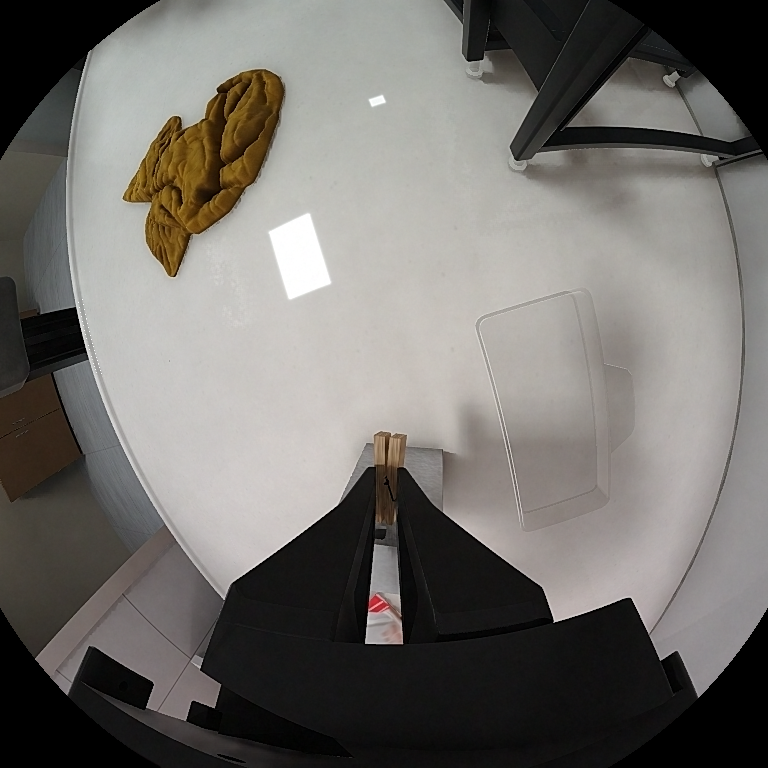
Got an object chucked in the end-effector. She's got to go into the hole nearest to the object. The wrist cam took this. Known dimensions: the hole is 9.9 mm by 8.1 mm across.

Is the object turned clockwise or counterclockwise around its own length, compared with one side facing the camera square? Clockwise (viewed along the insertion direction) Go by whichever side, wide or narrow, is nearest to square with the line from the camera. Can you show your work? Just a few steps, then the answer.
Across its leading end, its midline runs from (377, 518) to (396, 522)
Square to the camera, that would run from (376, 519) to (396, 520)
So it's rolled about 21° clockwise
Final answer: clockwise
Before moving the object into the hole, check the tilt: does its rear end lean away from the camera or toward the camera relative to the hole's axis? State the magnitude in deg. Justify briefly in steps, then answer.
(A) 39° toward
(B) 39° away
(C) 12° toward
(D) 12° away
Leading end at (386, 520)
30 mm back along its center line: (389, 451)
If it were straight, that would be at (388, 458)
The difference has a component of 8.4 px away from the camera
At about 1.41 px/mm, that's 8.4 / 1.41 = 6.0 mm
Its rear end leans asin(6.0 / 30) = 12° that way, so its leading end points toward the camera
Final answer: D
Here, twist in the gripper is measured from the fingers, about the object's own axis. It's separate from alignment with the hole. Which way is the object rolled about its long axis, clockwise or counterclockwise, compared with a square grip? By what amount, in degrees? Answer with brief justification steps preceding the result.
Across its leading end, its midline runs from (377, 518) to (396, 522)
Square in the fingers, that would run from (376, 519) to (396, 520)
So it's rolled about 22° clockwise
Final answer: clockwise, 22°
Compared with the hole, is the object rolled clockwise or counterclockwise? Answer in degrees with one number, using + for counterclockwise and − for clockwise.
-14
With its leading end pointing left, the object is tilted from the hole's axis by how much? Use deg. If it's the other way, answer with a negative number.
+1
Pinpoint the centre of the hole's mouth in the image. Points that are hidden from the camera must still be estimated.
(374, 531)
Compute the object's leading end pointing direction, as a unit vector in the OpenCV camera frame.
[-0.04, 0.99, 0.11]
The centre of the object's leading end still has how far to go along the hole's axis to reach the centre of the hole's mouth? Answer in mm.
6.6 mm
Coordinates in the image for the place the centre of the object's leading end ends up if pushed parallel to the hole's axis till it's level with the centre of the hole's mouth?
(386, 531)
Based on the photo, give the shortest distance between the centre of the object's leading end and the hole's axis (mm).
5.1 mm
